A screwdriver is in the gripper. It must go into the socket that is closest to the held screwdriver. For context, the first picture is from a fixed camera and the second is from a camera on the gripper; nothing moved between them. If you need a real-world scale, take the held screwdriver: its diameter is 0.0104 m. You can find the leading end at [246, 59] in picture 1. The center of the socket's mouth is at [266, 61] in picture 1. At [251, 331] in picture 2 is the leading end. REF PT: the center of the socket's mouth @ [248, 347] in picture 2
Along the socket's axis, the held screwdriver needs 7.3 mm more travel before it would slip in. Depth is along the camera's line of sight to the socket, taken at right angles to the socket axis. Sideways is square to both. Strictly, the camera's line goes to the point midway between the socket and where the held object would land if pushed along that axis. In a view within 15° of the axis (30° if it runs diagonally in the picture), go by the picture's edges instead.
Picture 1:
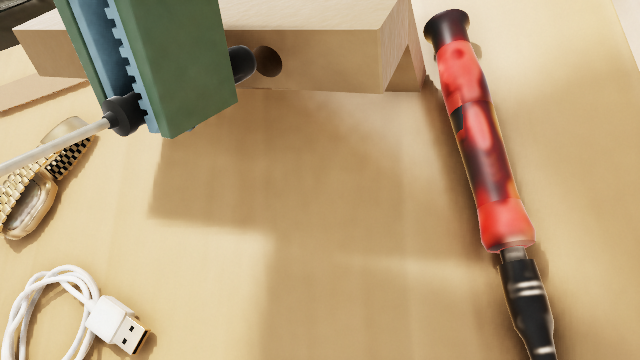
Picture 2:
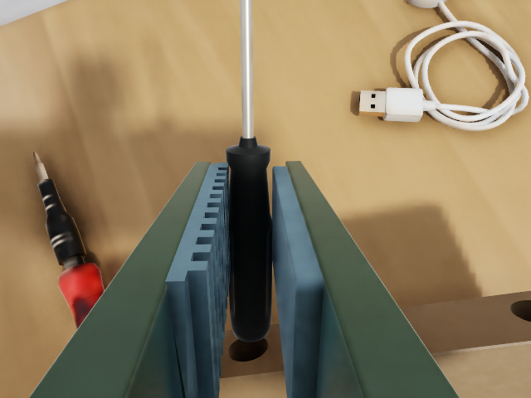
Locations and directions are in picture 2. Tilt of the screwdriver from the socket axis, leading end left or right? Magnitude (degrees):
Left, 8.0°

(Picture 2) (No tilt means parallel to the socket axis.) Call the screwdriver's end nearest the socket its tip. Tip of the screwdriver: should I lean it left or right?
Right.

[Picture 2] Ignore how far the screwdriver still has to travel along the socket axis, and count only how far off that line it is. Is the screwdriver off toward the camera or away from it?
toward

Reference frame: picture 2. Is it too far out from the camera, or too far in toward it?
Too far in toward the camera, 4.5 mm.

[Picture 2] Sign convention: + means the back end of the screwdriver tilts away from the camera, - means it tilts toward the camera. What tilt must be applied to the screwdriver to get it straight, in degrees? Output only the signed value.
+10.4

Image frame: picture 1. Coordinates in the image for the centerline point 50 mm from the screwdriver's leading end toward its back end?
[106, 122]

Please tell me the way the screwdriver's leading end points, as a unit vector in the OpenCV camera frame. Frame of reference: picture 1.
[0.51, -0.48, 0.71]

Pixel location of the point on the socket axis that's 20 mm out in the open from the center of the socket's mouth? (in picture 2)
[234, 280]

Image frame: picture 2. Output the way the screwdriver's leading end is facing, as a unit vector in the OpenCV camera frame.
[0.00, 0.93, 0.38]

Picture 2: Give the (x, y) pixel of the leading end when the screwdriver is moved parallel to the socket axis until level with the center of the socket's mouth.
[256, 356]

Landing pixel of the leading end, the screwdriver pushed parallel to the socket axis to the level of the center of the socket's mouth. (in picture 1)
[257, 49]

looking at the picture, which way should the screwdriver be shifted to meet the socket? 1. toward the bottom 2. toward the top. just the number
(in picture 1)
1

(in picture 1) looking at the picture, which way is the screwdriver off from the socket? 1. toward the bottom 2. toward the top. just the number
2
